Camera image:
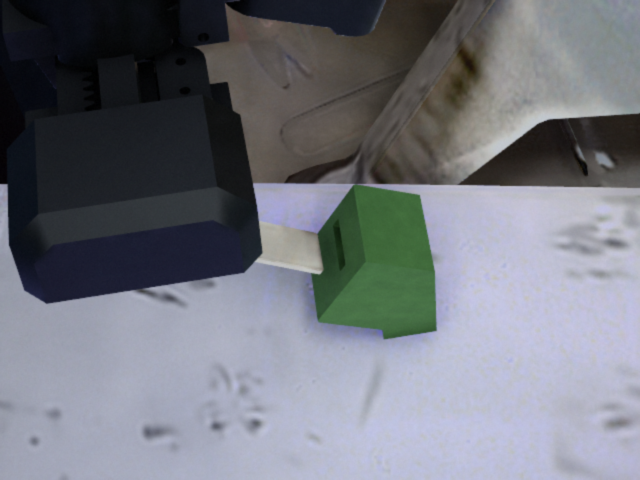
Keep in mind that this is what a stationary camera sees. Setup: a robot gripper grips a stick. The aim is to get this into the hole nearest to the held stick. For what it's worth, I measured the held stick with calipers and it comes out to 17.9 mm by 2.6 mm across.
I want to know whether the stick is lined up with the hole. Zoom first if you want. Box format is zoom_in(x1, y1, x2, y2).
zoom_in(260, 170, 390, 300)
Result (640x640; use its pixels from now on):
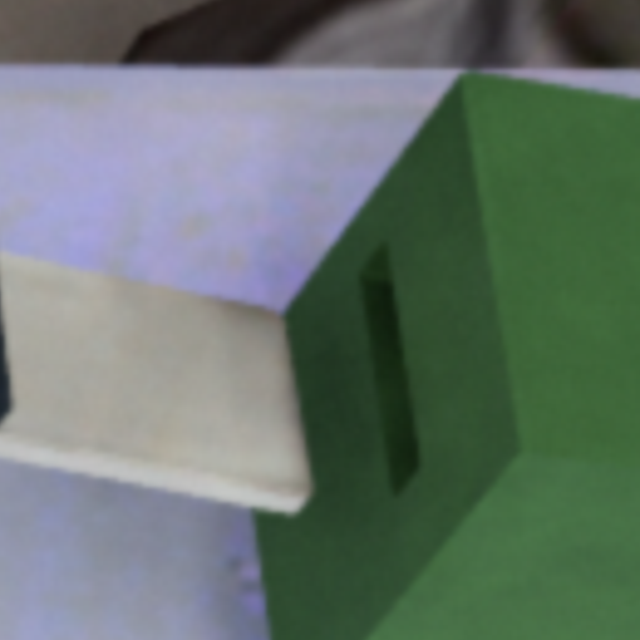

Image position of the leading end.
(294, 412)

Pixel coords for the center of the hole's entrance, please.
(389, 368)

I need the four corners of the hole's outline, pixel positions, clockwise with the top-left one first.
(385, 237), (421, 466), (393, 501), (358, 273)

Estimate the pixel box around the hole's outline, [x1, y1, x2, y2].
[358, 237, 421, 501]

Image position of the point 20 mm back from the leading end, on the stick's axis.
(47, 362)

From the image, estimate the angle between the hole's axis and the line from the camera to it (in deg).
66°

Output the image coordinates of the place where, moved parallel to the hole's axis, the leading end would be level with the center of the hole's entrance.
(364, 422)

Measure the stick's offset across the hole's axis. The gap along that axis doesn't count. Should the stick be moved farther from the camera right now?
No

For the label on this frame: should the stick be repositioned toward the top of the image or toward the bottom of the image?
Top

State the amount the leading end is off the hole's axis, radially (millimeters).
5.2 mm
